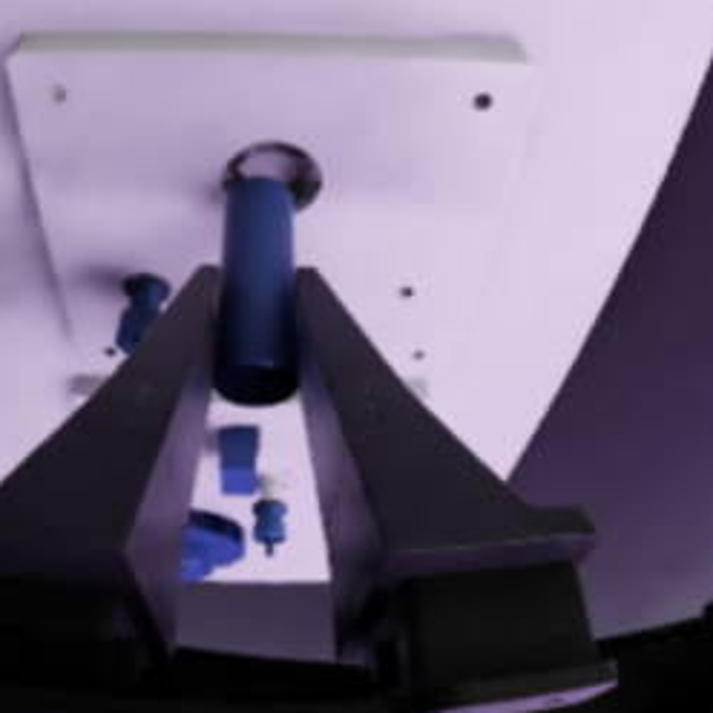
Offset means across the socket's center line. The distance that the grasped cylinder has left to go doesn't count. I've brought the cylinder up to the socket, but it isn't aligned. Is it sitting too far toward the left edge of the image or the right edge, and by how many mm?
The left edge, 3.0 mm

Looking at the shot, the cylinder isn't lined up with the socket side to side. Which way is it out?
Left

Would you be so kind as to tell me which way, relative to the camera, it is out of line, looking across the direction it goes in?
Away from the camera

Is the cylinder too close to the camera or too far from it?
Too far
